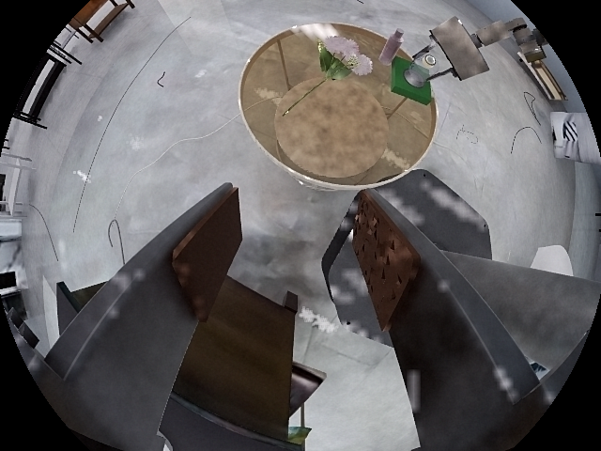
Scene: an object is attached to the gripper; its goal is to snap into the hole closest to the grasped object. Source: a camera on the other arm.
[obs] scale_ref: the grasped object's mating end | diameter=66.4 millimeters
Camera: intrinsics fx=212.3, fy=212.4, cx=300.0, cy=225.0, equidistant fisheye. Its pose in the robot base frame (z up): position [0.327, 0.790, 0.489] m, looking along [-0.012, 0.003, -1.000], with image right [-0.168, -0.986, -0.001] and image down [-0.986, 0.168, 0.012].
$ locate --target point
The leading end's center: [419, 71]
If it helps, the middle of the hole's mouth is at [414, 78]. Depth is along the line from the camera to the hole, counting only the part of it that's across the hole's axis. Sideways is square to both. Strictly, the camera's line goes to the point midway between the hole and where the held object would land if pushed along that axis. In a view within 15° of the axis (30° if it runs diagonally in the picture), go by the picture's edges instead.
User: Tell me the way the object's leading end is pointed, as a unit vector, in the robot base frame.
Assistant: [0.29, -0.26, -0.92]
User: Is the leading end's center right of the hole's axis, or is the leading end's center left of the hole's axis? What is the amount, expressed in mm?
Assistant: Unclear from this view: somewhere between 8 mm left and 5 mm right. A closer look or another angle would help.
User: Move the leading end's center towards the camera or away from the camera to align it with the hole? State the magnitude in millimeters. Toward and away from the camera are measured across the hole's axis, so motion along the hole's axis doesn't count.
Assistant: Can't tell exactly from this view: probably between 12 mm towards and 9 mm away. I'd look again from closer, or from another side.
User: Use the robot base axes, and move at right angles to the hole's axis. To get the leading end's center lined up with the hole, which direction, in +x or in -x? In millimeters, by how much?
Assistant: Unclear from this view: somewhere between 8 mm -x and 7 mm +x. A closer look or another angle would help.
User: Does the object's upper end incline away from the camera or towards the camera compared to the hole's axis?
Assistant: towards
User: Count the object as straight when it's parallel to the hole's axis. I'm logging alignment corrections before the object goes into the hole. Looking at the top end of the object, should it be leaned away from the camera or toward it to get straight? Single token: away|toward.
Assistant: away
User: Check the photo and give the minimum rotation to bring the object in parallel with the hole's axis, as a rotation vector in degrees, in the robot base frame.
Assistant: [15, 17, 0]
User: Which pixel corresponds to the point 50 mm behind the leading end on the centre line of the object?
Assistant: [424, 65]
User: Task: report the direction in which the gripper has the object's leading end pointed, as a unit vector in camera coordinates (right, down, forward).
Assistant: [0.20, -0.34, 0.92]
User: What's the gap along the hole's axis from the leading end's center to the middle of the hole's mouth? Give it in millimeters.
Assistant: Can't tell exactly from this far: roughly 17 to 89 mm. A closer look would settle it.
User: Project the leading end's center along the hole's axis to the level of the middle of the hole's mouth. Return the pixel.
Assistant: [414, 78]
